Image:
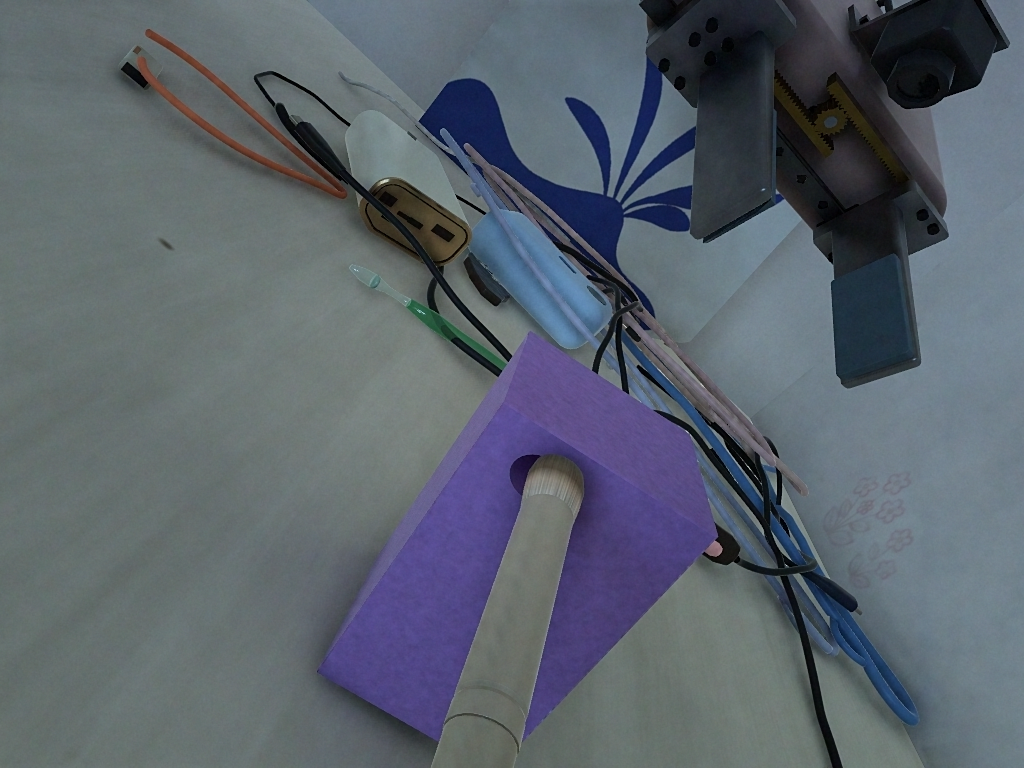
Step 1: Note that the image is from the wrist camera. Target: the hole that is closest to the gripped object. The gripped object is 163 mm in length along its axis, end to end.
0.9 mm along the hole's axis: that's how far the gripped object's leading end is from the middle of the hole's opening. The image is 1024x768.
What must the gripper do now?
Tilt the gripped object's back end 5° right and 8° towards the camera, pivoting on its leading end. Move the gripped object 0.35 cm left and 0.36 cm away from the camera. Then slide it straight in.
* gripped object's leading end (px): [560, 467]
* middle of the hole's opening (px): [538, 479]
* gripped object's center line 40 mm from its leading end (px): [505, 656]
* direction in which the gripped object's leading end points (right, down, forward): [0.23, -0.47, 0.85]
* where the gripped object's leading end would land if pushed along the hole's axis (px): [561, 465]
